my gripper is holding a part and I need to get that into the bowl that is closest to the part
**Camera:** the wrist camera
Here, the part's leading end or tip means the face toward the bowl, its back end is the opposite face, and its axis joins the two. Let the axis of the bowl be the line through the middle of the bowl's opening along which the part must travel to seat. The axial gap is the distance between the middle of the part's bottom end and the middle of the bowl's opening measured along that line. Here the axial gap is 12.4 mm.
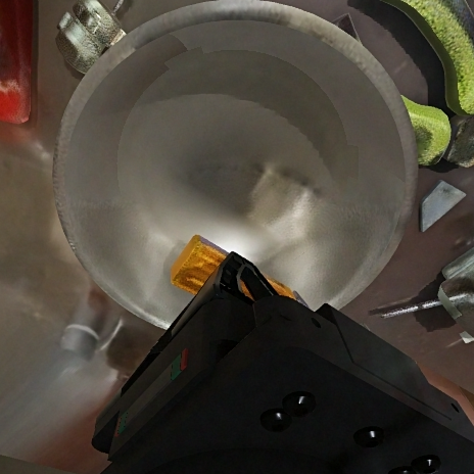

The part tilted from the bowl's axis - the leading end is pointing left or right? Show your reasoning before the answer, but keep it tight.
Leading end at x=248, y=287
10 mm back along its center line: x=252, y=299
If it were straight, that would be at x=249, y=300
The difference has a component of 3.4 px right
At about 2.0 px/mm, that's 3.4 / 2.0 = 1.7 mm
Its back end leans asin(1.7 / 10) = 10° that way, so its leading end points left
=> left
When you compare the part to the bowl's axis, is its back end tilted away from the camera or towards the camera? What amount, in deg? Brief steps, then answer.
Leading end at x=248, y=287
10 mm back along its center line: x=252, y=299
If it were straight, that would be at x=249, y=300
The difference has a component of 0.4 px towards the camera
At about 1.49 px/mm, that's 0.4 / 1.49 = 0.3 mm
Its back end leans asin(0.3 / 10) = 2° that way, so its leading end points away from the camera
=> towards, 2°
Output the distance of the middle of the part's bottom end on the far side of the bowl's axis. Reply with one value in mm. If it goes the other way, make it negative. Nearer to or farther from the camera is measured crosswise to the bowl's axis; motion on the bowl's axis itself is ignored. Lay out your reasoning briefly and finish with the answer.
Leading end at x=248, y=287, bowl at x=231, y=227
Gap along the axis ≈ 12.4 mm
Pushed straight in, it lands at x=247, y=273
Its miss has a component of 46.3 px away from the camera
Scale that way ≈ 1.6 px/mm
Offset = 46.3 / 1.6 = 28.9 mm
=> 28.9
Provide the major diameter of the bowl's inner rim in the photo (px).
338 px
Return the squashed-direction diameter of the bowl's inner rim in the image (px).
314 px
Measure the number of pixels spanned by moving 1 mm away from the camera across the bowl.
1.8
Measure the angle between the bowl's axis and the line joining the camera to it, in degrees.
29°
